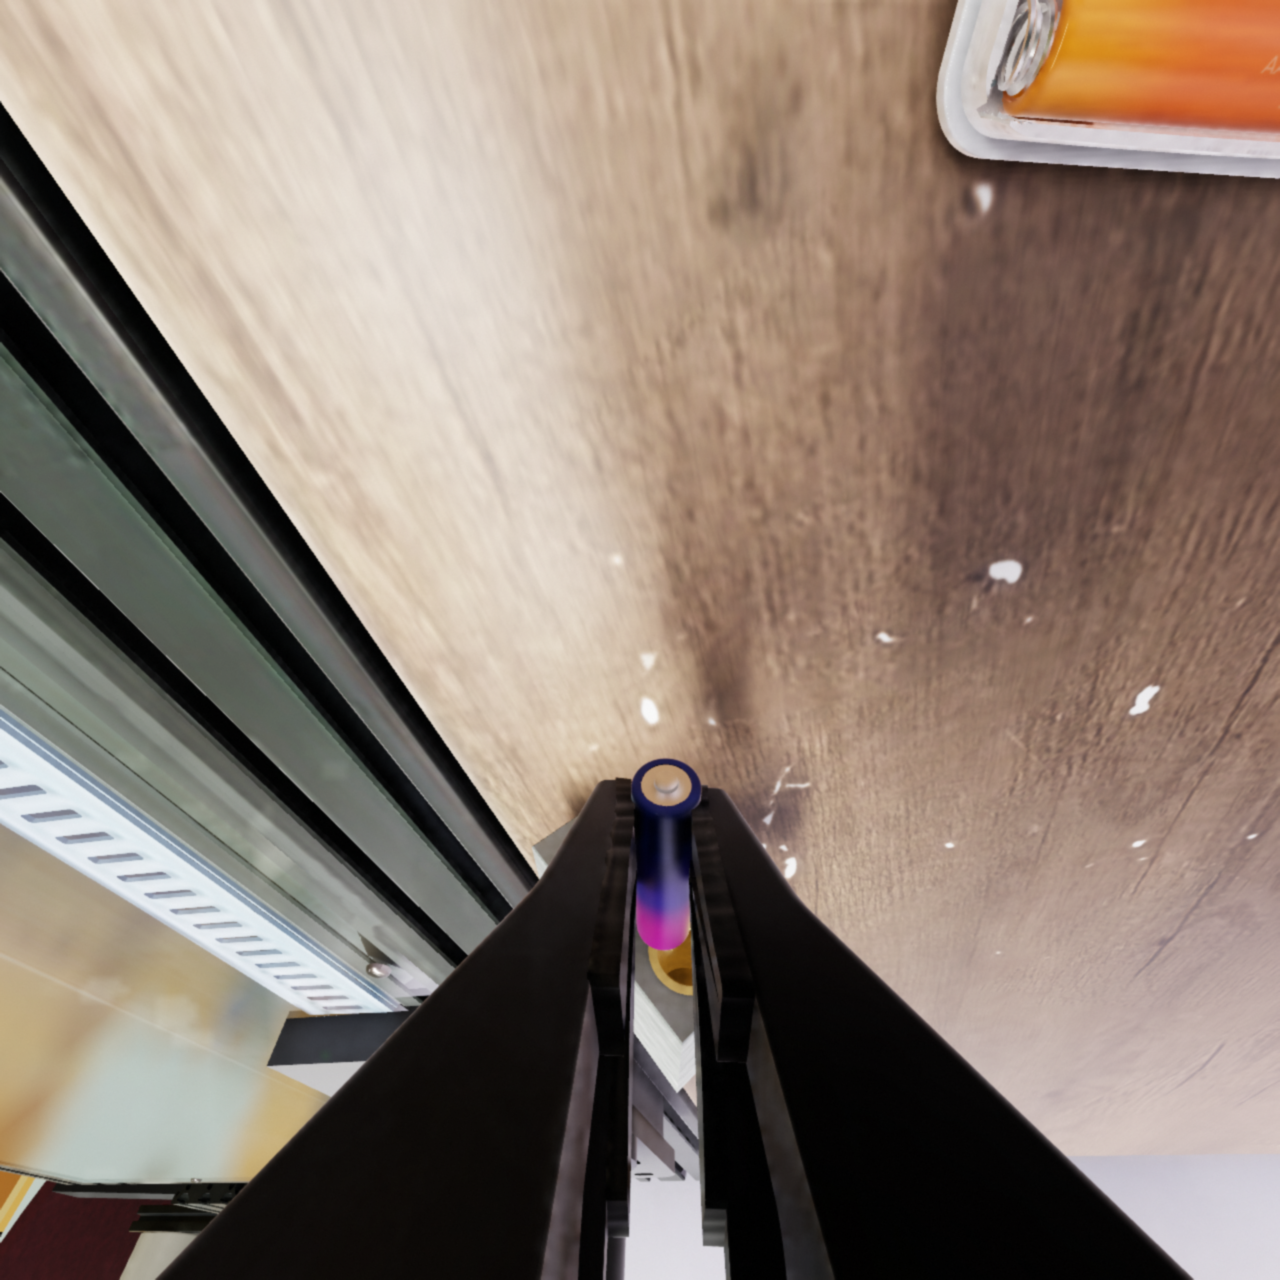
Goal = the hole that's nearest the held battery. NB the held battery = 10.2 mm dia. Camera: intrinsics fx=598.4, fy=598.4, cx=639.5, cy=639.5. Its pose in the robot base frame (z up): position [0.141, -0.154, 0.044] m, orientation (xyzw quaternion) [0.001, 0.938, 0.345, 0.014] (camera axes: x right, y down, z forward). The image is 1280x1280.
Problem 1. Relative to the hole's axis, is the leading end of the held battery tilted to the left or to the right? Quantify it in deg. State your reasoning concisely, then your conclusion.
Leading end at [663, 924]
30 mm back along its center line: [665, 836]
If it were straight, that would be at [665, 838]
The difference has a component of 0.9 px to the left
At about 6.32 px/mm, that's 0.9 / 6.32 = 0.1 mm
Its rear end leans asin(0.1 / 30) = 0° that way
Answer: 0°
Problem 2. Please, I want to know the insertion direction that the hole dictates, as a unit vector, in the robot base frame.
[0.00, 1.00, 0.00]
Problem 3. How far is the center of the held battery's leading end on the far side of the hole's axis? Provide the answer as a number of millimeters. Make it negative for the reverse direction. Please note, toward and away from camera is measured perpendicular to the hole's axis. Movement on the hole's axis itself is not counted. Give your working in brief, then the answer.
Leading end at [663, 924], hole at [689, 949]
Gap along the axis ≈ 11.5 mm
Pushed straight in, it lands at [662, 950]
Its miss has a component of 3.5 px nearer to the camera
Scale that way ≈ 5.11 px/mm
Offset = 3.5 / 5.11 = 0.7 mm
Answer: -0.7
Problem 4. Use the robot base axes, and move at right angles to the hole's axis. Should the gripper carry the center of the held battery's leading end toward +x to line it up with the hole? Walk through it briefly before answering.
Move to the right ≈ 5.5 mm, along [-1.00, 0.00, 0.09]
Move further from the camera ≈ 0.7 mm, along [-0.09, 0.00, -1.00]
x: 5.5 × -1.0 + 0.7 × -0.09 = -5.6 mm
Answer: no
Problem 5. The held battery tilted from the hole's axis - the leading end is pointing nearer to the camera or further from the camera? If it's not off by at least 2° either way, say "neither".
neither
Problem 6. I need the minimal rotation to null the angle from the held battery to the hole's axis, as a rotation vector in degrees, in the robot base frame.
[-1, 0, 0]
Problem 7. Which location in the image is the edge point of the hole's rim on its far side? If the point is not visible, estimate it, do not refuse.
[691, 916]
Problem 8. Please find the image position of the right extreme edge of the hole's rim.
[723, 953]
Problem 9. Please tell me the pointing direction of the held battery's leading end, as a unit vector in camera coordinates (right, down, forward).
[0.02, 0.77, 0.64]
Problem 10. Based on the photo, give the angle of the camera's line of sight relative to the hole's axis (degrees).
23
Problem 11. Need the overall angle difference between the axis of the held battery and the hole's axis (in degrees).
1
